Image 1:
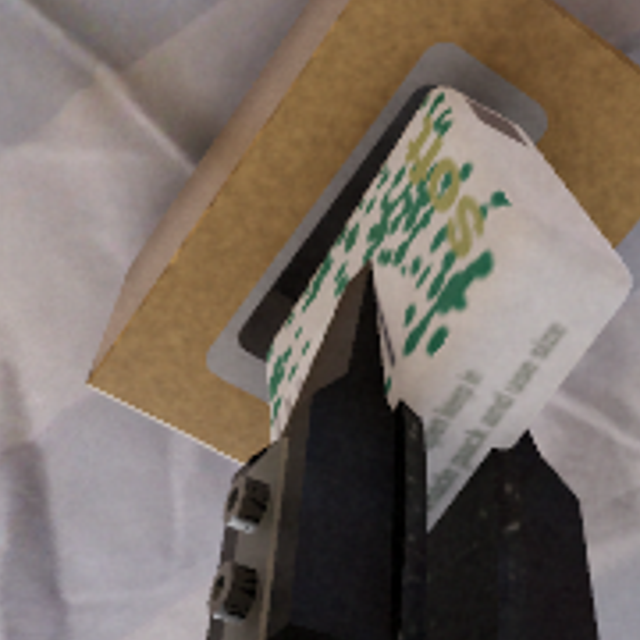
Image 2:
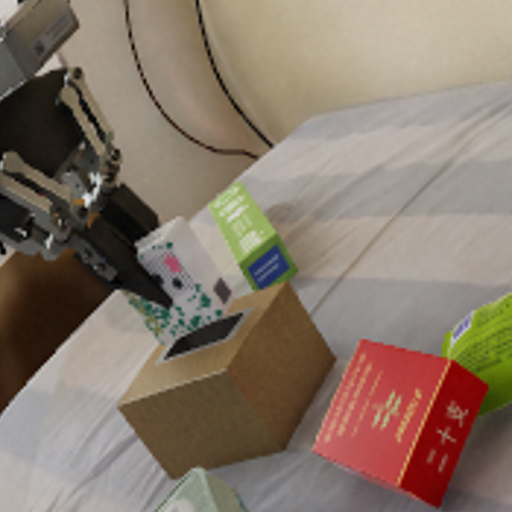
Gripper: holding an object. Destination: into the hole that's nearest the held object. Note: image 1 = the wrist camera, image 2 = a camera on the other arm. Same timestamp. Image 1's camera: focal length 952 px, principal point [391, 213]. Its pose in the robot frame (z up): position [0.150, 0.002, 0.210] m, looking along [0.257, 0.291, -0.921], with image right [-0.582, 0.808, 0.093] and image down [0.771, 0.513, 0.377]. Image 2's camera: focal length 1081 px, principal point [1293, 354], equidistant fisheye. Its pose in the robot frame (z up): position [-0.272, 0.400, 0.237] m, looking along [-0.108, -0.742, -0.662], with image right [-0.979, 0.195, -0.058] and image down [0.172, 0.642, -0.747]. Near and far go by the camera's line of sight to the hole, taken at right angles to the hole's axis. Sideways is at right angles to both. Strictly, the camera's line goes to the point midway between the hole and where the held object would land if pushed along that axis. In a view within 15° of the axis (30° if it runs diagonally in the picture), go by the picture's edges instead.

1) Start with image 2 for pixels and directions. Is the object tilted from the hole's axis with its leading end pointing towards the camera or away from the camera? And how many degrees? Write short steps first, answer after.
If it were straight, the object would be seen about 74° from end-on
It's seen about 72° from end-on
Its tail end leans 74 - 72 = 2° towards the camera, so its leading end points away from the camera
So: away, 2 degrees

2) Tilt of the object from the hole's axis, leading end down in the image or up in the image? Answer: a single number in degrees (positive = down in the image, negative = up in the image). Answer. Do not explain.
-5

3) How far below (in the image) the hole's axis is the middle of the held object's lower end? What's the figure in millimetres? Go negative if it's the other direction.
-2.9

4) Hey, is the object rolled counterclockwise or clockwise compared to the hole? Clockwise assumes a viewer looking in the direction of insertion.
counterclockwise

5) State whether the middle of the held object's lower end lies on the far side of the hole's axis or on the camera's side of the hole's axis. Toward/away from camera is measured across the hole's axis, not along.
camera's side

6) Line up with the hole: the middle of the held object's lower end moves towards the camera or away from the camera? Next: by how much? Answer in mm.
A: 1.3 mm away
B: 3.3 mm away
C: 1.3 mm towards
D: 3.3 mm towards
B

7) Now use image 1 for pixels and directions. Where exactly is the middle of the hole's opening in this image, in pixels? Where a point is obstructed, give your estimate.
[371, 245]

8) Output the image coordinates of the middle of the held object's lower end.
[388, 244]

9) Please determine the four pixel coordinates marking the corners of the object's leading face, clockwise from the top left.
[434, 78], [522, 127], [348, 387], [263, 353]

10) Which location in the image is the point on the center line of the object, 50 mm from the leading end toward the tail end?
[450, 438]

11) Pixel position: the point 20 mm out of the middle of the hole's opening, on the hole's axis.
[380, 297]

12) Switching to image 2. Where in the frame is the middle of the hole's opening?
[202, 336]

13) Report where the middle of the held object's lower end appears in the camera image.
[199, 321]

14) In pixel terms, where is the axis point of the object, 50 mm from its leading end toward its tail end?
[142, 243]

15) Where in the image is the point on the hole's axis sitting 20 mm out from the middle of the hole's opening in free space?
[181, 303]

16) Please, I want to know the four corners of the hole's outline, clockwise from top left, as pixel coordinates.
[180, 333], [245, 311], [226, 338], [162, 360]

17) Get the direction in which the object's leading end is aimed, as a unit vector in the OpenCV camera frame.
[0.06, 0.68, 0.73]

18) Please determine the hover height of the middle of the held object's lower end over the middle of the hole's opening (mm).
8.1 mm

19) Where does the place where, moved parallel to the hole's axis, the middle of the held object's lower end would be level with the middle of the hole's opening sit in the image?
[207, 334]

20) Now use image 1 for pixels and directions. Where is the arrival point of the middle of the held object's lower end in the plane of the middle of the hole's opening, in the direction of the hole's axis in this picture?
[384, 225]

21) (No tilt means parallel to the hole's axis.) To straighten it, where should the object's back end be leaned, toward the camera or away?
It should be leaned toward the camera.

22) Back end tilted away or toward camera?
away
